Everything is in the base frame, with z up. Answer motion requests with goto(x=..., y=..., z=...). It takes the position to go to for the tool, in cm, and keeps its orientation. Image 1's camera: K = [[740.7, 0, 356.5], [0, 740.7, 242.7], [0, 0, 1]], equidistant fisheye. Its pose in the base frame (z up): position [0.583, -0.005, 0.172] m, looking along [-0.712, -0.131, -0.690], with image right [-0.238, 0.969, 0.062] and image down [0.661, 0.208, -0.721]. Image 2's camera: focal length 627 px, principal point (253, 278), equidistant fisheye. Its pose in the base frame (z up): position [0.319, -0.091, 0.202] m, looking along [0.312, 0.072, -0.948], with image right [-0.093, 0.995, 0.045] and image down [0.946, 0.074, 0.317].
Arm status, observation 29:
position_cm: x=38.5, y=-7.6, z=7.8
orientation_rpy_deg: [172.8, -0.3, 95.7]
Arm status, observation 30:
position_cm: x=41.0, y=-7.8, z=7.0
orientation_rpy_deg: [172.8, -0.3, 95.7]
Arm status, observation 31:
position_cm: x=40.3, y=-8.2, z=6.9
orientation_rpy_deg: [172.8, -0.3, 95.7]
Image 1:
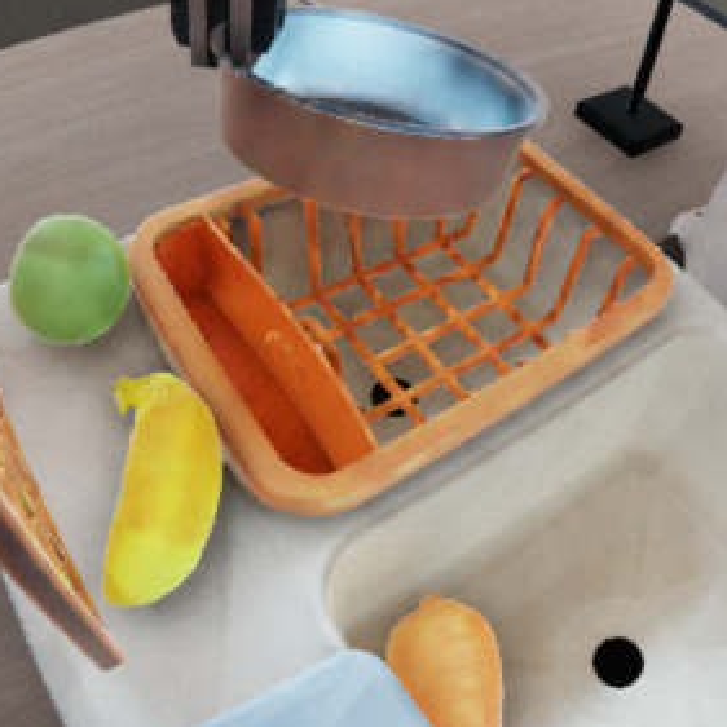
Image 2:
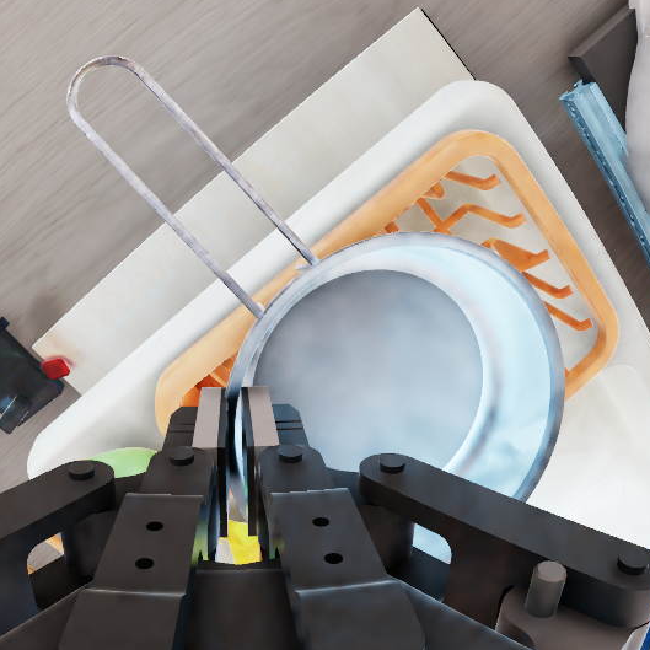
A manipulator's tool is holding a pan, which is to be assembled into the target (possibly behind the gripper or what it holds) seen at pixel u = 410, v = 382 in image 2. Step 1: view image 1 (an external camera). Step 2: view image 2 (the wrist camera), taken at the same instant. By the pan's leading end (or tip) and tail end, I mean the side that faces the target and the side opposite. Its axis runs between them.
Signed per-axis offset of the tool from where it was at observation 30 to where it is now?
x=-0.7, y=-0.4, z=-0.1
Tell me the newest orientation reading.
[172.8, -0.3, 95.7]
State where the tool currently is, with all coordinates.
x=40.3, y=-8.2, z=6.9
